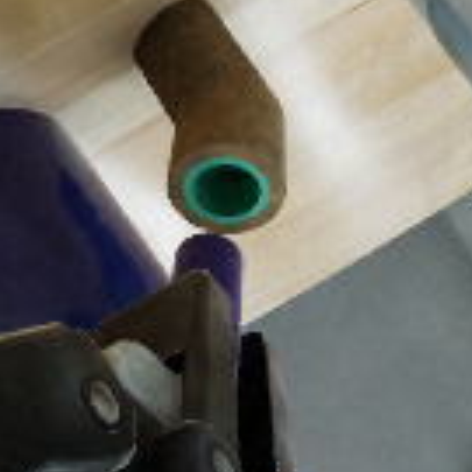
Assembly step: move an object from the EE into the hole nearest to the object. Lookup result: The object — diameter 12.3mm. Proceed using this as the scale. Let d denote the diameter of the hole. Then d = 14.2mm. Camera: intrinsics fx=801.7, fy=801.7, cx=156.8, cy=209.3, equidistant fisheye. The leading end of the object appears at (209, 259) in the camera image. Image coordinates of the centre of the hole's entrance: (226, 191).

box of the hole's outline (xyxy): [191, 164, 260, 216]
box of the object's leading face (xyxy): [174, 230, 243, 286]
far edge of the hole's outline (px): (224, 216)
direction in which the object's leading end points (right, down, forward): [0.11, -0.54, 0.83]
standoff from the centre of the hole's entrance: 24.2 mm
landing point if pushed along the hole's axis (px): (216, 172)
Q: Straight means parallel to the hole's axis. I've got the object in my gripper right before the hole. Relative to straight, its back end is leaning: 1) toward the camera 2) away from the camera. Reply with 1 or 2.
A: 1
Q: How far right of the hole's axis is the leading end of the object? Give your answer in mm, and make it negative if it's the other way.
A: -2.2
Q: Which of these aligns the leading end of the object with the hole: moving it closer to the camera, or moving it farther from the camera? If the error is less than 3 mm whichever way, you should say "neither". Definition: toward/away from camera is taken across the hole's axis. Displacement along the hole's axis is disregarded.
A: farther
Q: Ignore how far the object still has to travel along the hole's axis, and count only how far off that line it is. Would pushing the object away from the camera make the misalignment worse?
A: No
